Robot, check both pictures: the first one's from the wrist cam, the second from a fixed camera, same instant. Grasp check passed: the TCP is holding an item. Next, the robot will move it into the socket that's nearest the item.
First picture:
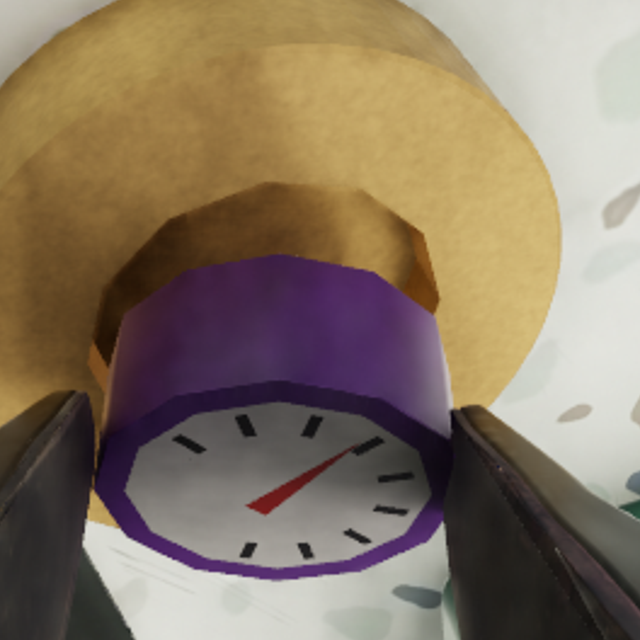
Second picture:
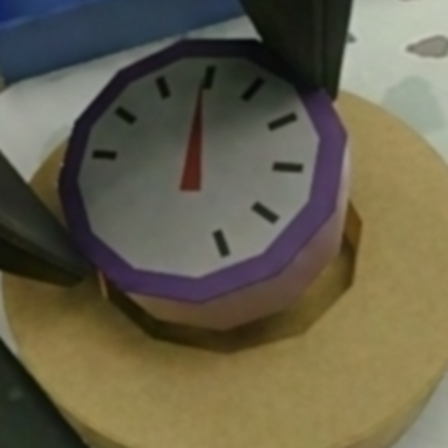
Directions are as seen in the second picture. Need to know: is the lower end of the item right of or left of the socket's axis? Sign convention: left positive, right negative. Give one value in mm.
0.7
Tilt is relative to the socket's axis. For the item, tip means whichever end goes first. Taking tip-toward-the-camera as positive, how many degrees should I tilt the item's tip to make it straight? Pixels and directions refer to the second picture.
14 degrees
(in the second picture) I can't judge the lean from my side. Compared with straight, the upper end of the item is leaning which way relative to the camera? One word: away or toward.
toward
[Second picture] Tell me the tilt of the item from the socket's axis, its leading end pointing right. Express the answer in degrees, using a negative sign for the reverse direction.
9
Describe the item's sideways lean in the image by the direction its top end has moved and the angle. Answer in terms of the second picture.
Left, 9°
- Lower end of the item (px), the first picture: (278, 369)
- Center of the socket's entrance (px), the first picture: (268, 330)
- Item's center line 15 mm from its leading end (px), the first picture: (278, 459)
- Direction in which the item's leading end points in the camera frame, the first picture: [0.02, -0.72, 0.69]
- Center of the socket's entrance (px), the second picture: (220, 231)
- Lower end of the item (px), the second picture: (214, 206)
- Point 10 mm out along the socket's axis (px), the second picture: (218, 201)
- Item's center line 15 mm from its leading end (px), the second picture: (197, 173)
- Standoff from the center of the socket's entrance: 8.4 mm
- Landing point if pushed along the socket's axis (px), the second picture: (216, 232)
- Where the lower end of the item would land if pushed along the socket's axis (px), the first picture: (264, 330)
